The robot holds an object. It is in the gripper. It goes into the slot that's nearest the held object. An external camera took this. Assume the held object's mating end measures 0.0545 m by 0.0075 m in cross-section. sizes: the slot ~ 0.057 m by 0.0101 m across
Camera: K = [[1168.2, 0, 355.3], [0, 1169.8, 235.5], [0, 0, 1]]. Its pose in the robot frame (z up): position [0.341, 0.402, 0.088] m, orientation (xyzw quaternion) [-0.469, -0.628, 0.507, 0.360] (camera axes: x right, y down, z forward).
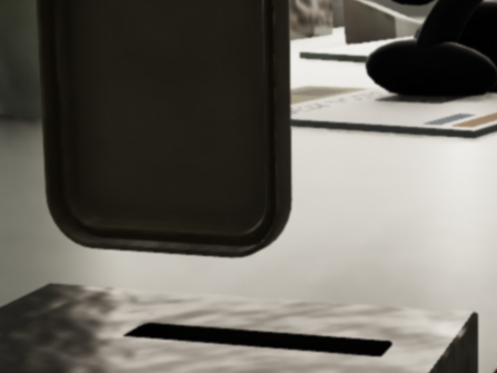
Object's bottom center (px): (169, 250)
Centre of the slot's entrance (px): (256, 338)
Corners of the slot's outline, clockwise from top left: (121, 336), (144, 322), (395, 341), (381, 357)
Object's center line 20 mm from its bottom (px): (166, 157)
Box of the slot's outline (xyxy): [121, 322, 395, 357]
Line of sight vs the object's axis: 79°
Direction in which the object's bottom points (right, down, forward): [0.00, 0.98, 0.17]
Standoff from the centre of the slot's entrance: 16.6 mm
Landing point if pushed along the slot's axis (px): (174, 325)
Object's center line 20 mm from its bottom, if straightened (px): (164, 157)
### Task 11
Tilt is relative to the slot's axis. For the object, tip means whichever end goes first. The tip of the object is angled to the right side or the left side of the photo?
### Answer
It is angled to the left side.
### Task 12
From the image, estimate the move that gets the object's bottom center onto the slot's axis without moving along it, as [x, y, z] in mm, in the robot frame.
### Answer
[4.2, 20.8, 0.0]
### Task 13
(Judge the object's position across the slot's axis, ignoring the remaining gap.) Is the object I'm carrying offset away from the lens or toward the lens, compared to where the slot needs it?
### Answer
It's offset away from the lens.
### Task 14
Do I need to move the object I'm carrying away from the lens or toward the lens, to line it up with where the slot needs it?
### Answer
I need to move it toward the lens.
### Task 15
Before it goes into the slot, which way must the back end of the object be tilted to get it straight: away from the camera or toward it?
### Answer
The back end must be tilted 3° toward the camera.
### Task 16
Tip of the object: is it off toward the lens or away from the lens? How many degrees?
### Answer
Toward the lens, 3°
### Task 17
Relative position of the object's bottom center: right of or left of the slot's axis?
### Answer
Left
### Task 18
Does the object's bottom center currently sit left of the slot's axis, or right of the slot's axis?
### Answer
Left
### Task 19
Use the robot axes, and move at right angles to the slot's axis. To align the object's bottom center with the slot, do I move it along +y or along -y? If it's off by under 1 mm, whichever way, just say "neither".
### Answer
+y
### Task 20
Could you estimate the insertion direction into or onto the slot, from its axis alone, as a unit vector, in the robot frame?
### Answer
[0.00, 0.00, -1.00]
